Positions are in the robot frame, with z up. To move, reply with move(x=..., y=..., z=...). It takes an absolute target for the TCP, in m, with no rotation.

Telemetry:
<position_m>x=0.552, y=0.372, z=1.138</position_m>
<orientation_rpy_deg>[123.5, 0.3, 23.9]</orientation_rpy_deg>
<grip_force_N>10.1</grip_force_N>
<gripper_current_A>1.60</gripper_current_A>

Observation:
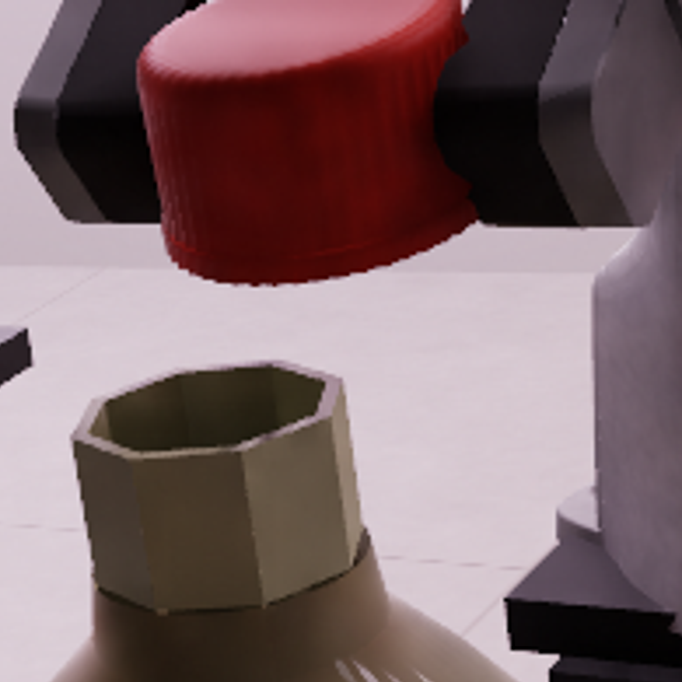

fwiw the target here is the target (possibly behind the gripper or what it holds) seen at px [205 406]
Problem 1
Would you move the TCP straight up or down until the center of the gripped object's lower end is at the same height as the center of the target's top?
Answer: move(x=0.552, y=0.372, z=1.125)

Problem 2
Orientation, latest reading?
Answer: [123.5, 0.3, 23.9]

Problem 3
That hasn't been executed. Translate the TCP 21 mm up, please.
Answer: move(x=0.552, y=0.372, z=1.159)
